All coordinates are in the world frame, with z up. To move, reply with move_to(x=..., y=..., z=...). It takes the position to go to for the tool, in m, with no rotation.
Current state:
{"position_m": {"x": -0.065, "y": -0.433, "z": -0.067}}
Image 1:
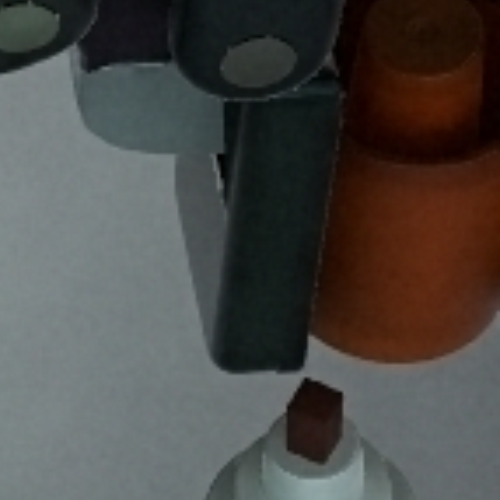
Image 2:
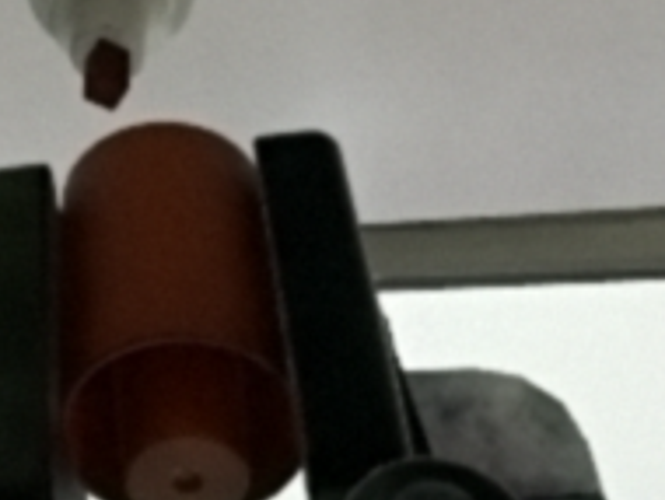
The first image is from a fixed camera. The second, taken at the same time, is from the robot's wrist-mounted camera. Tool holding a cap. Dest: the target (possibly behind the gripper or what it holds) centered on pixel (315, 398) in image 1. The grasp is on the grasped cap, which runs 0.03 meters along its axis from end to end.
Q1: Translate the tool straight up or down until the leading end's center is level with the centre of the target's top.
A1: move_to(x=-0.065, y=-0.433, z=-0.083)
